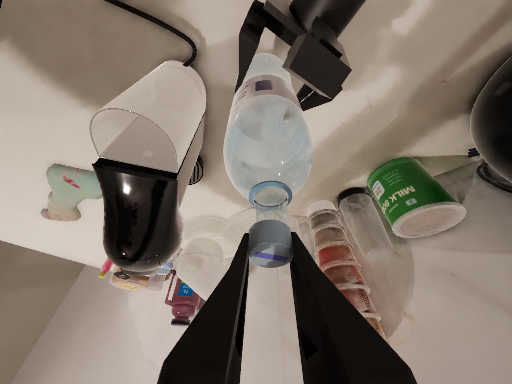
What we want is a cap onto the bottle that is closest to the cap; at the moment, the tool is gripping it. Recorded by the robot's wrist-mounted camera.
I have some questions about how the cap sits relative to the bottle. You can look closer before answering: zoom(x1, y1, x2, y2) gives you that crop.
zoom(220, 170, 320, 270)
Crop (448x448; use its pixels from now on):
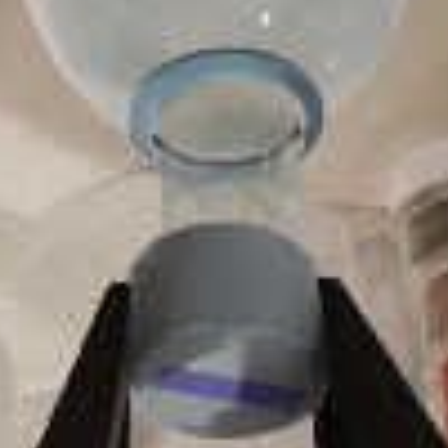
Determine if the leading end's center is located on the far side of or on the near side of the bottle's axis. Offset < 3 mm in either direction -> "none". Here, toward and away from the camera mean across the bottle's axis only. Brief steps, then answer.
Leading end at [222, 286], bottle at [231, 218]
Gap along the axis ≈ 8.4 mm
Pushed straight on, it lands at [219, 239]
Its miss has a component of 20.3 px to the far side
Scale that way ≈ 3.65 px/mm
Offset = 20.3 / 3.65 = 5.6 mm
=> far side
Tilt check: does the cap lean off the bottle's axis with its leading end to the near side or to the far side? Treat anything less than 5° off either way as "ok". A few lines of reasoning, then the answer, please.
If it were straight, the cap would be seen about 60° from end-on
It's seen about 52° from end-on
Its rear end leans 60 - 52 = 8° to the near side, so its leading end points to the far side
=> far side
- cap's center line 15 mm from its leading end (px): [225, 375]
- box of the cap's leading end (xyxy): [127, 222, 318, 341]
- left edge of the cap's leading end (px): [127, 289]
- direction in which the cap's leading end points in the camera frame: [0.02, -0.64, 0.77]
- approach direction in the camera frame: [0.01, -0.73, 0.68]
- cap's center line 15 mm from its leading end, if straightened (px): [226, 382]
